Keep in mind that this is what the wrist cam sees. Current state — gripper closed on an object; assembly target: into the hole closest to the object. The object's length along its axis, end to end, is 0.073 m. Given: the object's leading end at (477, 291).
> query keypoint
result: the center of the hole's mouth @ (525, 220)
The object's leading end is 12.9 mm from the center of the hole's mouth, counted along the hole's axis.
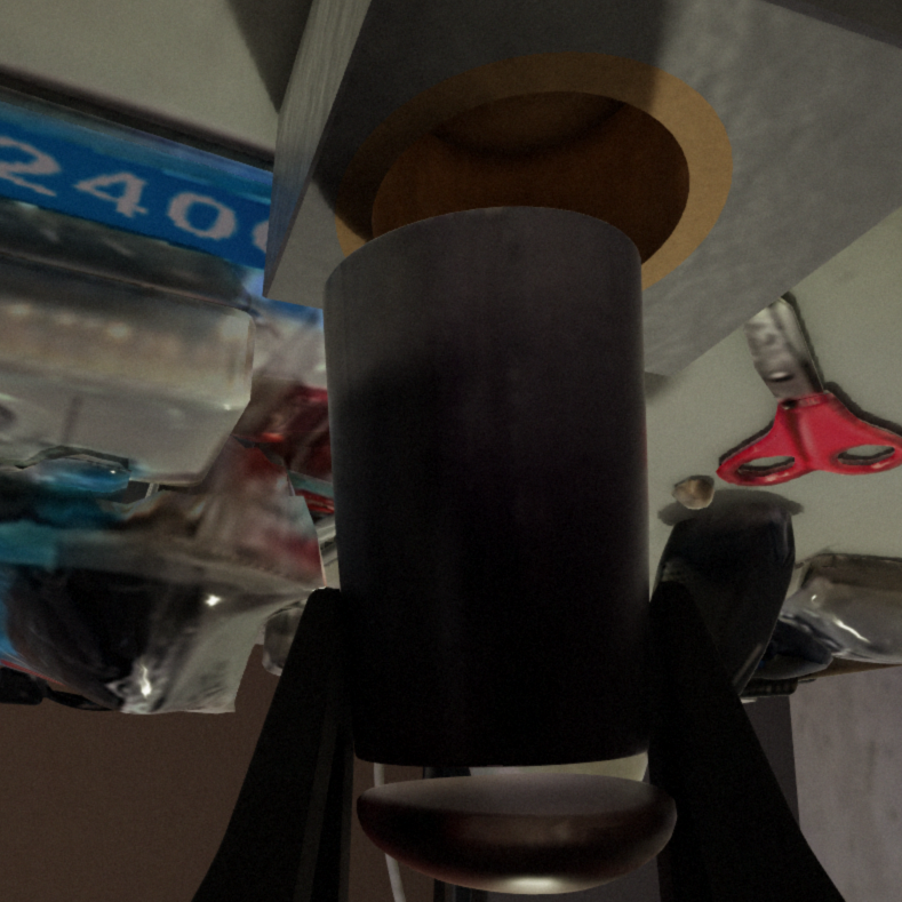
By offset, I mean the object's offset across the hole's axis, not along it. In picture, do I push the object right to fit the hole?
Yes

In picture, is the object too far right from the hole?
No

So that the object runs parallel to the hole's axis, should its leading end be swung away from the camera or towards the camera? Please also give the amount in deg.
Away, 9°

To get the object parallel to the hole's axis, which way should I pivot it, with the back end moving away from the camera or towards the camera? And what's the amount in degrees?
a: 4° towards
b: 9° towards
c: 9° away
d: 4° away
b

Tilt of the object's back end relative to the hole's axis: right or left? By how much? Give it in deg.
Right, 3°

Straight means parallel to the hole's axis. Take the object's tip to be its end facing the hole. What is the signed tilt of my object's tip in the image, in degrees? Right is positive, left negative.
-3°

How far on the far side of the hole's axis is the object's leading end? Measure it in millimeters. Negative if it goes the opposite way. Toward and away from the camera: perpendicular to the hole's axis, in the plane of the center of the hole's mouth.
-3.2

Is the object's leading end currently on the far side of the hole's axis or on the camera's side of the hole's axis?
Camera's side

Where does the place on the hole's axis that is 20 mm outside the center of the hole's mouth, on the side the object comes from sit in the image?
(525, 351)

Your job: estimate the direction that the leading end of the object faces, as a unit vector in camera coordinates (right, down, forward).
[-0.04, -0.99, 0.16]

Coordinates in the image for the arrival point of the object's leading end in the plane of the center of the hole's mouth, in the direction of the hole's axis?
(478, 206)

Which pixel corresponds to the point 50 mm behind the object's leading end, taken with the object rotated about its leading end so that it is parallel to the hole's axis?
(471, 675)

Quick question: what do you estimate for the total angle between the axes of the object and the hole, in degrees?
9°
